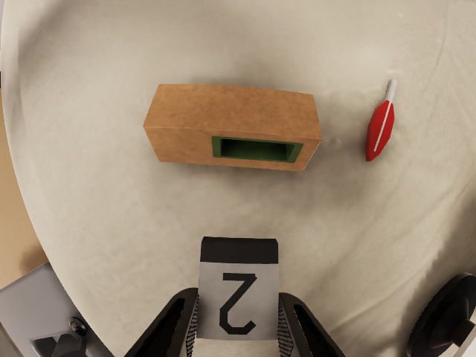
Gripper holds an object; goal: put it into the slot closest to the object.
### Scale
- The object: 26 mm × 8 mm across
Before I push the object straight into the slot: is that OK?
No. Move the object 5.3 mm to the right and 2.2 mm further from the camera. Then guide it straight in.

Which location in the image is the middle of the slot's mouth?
(256, 150)

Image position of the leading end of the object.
(239, 239)

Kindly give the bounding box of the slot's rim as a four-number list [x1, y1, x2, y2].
[220, 138, 295, 161]

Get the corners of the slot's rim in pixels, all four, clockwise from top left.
(220, 138), (295, 144), (287, 161), (220, 155)

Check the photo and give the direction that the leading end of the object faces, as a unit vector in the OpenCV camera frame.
[0.03, -0.89, 0.46]

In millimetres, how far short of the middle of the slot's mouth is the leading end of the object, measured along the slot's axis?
39.2 mm

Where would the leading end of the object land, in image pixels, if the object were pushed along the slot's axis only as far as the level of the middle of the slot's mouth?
(244, 147)
